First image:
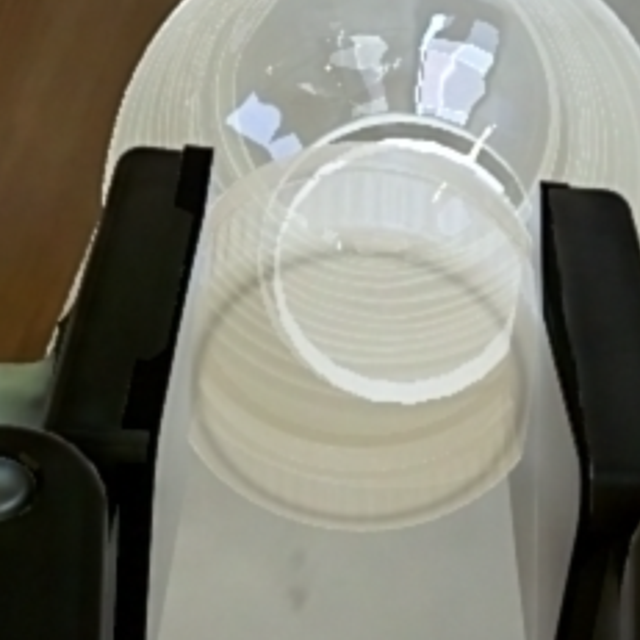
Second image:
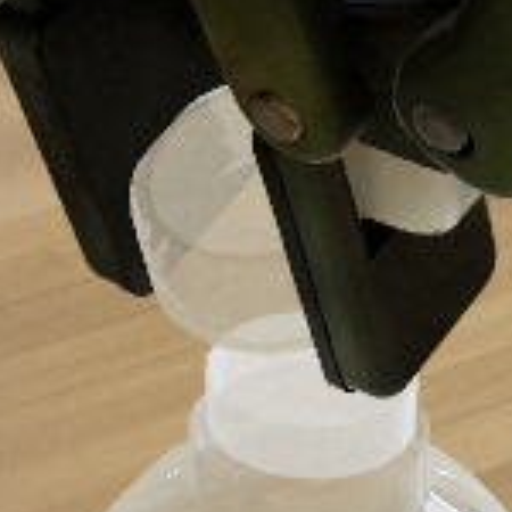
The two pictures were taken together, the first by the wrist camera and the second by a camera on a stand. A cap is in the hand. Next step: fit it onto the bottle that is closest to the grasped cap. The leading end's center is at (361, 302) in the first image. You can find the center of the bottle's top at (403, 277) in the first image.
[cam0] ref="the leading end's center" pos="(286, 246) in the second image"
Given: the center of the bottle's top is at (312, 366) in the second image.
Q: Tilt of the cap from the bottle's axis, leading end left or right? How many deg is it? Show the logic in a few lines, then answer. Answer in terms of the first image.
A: Leading end at (361, 302)
10 mm back along its center line: (359, 380)
If it were straight, that would be at (361, 332)
The difference has a component of 2.3 px left
At about 14.23 px/mm, that's 2.3 / 14.23 = 0.2 mm
Its tail end leans asin(0.2 / 10) = 1° that way, so its leading end points right
Answer: 1° right

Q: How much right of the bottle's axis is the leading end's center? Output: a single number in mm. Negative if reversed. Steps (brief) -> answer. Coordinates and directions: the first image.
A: Leading end at (361, 302), bottle at (403, 277)
Gap along the axis ≈ 12.8 mm
Pushed straight on, it lands at (360, 271)
Its miss has a component of 43.0 px left
Scale that way ≈ 11.98 px/mm
Offset = 43.0 / 11.98 = 3.6 mm
Answer: -3.6

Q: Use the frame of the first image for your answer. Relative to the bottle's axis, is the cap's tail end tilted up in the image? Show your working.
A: Leading end at (361, 302)
10 mm back along its center line: (359, 380)
If it were straight, that would be at (361, 332)
The difference has a component of 51.0 px down in the image
At about 13.88 px/mm, that's 51.0 / 13.88 = 3.7 mm
Its tail end leans asin(3.7 / 10) = 22° that way, so its leading end points up in the image
Answer: No

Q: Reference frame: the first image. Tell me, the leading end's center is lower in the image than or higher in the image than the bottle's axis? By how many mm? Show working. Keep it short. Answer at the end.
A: Leading end at (361, 302), bottle at (403, 277)
Gap along the axis ≈ 12.8 mm
Pushed straight on, it lands at (360, 271)
Its miss has a component of 5.8 px up in the image
Scale that way ≈ 11.77 px/mm
Offset = 5.8 / 11.77 = 0.5 mm
Answer: 0.5 mm higher
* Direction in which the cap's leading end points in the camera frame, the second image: [0.12, 0.55, 0.83]
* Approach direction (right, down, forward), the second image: [-0.07, 0.79, 0.61]
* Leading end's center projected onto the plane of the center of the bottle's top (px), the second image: (285, 354)

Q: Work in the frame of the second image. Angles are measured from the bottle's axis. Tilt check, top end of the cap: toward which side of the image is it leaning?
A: Left

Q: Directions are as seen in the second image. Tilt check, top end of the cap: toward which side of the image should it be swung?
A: Right

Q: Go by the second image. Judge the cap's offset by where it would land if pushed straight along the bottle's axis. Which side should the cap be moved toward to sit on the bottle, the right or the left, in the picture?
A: right

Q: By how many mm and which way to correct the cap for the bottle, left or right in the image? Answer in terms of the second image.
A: 2.8 mm right
